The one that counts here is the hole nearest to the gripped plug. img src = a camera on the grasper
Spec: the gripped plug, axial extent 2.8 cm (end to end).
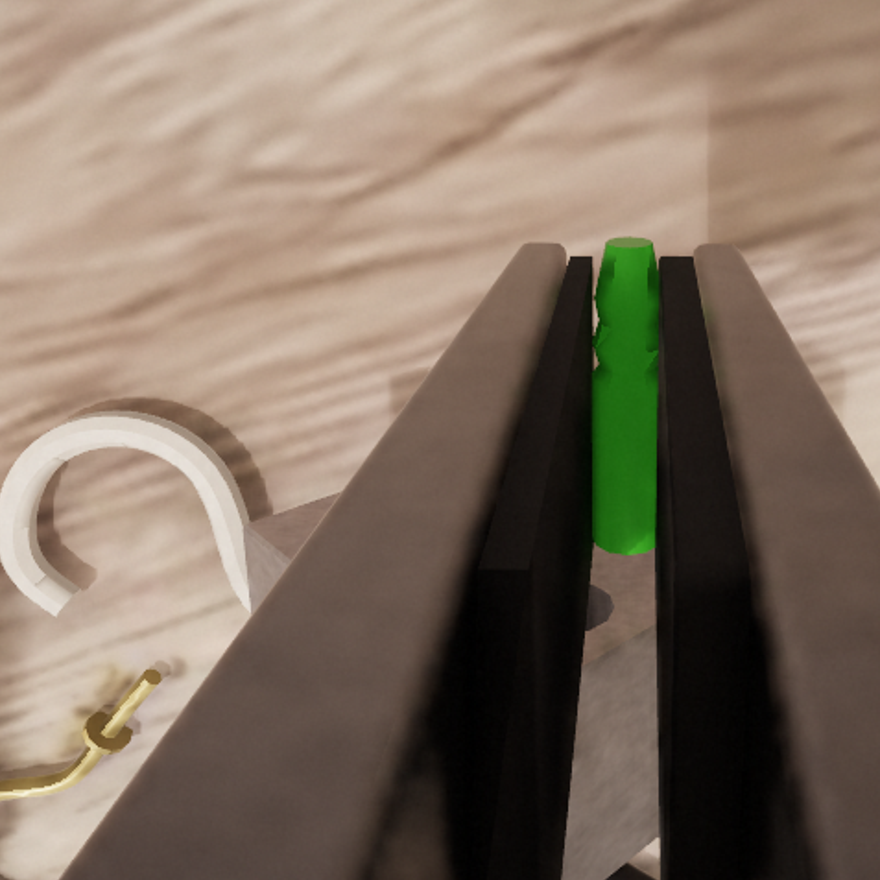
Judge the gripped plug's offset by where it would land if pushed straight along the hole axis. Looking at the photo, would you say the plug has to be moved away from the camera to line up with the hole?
Yes

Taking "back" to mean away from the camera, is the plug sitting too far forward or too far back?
too far forward

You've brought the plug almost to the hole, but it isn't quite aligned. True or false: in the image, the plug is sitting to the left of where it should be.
False

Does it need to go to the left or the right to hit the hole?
left
